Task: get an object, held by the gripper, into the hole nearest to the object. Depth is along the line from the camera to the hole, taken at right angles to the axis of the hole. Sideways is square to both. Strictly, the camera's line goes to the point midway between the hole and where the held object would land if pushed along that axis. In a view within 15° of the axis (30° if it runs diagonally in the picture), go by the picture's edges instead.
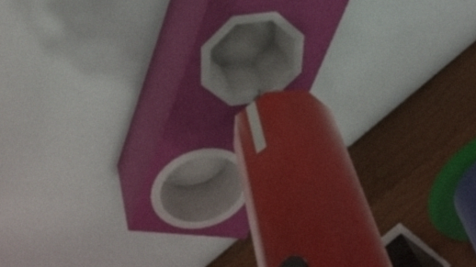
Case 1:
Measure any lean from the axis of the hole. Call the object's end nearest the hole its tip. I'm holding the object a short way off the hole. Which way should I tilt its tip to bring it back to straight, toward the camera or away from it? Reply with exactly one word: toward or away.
away
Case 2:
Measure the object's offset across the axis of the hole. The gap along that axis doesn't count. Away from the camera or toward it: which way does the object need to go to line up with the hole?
toward
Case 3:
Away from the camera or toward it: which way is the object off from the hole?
away
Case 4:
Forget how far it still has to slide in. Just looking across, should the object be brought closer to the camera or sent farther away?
closer
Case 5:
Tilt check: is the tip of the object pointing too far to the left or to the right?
right
